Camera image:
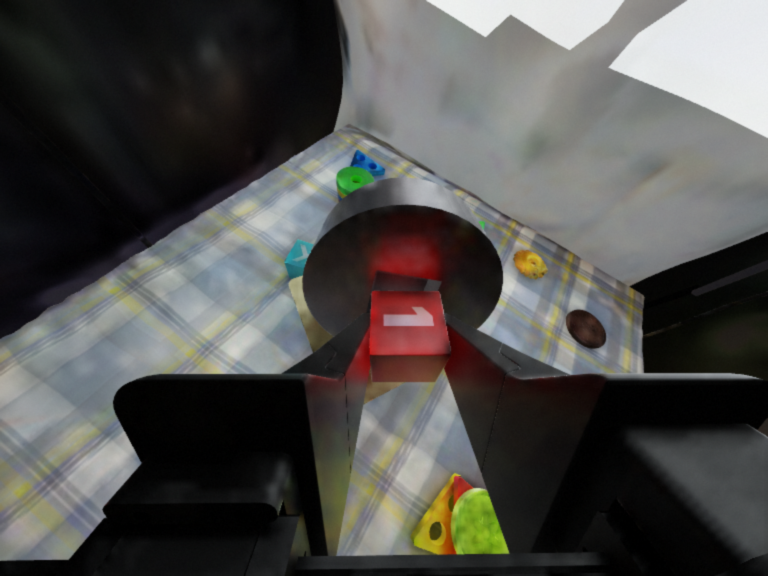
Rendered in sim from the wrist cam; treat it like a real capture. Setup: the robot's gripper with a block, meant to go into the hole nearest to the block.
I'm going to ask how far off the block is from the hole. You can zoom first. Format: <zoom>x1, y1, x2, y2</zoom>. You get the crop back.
<zoom>330, 230, 510, 410</zoom>
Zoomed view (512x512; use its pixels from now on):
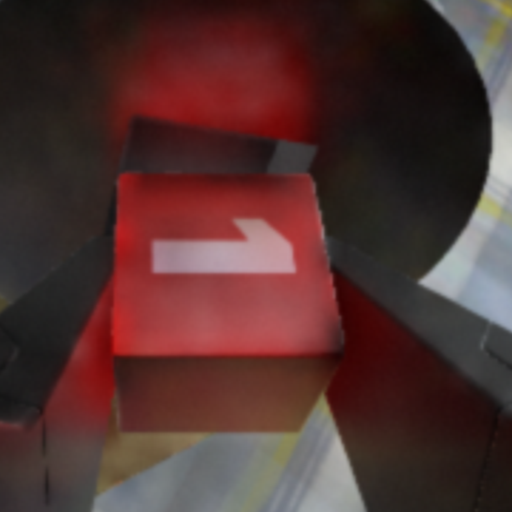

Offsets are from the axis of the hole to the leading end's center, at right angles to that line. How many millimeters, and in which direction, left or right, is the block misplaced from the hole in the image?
0.8 mm, right

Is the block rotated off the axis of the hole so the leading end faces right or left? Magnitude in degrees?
0 deg

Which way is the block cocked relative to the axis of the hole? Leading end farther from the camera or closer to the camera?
closer

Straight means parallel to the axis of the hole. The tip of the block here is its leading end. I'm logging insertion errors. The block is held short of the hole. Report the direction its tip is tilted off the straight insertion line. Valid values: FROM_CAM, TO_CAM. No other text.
TO_CAM

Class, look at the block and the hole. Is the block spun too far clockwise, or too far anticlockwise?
anticlockwise

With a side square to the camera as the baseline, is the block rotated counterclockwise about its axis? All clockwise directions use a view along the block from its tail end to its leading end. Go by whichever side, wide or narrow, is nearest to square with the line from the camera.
no

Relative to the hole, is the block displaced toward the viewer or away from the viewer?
Away from the viewer

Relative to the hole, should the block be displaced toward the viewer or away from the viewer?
Toward the viewer
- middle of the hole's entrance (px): [202, 201]
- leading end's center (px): [208, 226]
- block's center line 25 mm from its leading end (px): [217, 370]
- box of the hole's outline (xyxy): [100, 113, 319, 272]
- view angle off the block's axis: 56 deg
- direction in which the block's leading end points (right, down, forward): [-0.01, -0.78, 0.63]
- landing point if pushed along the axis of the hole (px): [207, 212]
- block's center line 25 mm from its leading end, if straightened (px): [215, 354]
